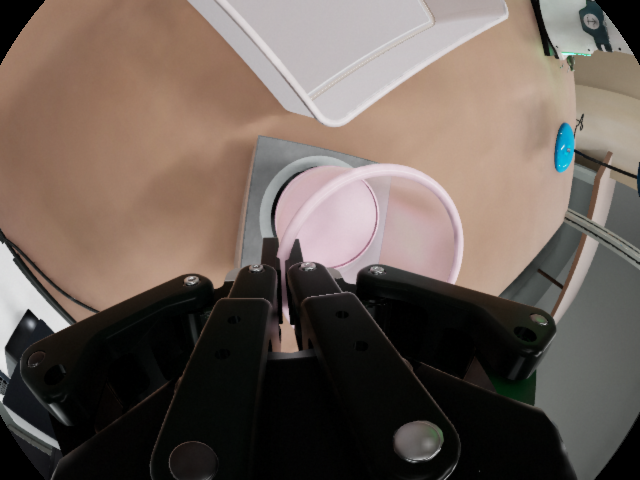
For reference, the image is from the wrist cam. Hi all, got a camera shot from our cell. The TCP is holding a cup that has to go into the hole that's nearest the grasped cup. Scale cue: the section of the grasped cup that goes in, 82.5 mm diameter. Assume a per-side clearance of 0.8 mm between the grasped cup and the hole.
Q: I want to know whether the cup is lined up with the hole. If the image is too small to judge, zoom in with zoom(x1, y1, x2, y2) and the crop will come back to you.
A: zoom(230, 90, 460, 320)
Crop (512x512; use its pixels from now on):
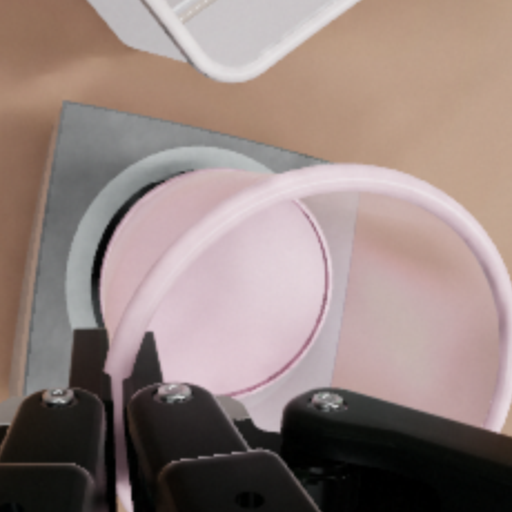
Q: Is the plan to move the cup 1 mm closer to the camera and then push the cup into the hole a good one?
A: Not yet. Tilt the cup's back end 11° up in the image and 5° farther from the camera, pivoting on its leading end. Then make that move, and guide it straight in.
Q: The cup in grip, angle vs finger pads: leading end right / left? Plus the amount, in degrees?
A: Left, 2°
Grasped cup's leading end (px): [219, 288]
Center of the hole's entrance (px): [206, 285]
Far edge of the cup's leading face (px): [324, 308]
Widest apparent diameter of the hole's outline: 230 px
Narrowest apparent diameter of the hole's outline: 215 px
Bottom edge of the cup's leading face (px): [194, 397]
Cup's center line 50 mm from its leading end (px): [266, 332]
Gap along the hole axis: 11 mm
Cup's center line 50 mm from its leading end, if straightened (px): [289, 300]
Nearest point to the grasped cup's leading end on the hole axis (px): [217, 287]
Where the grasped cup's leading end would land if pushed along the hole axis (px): [208, 286]
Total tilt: 12°
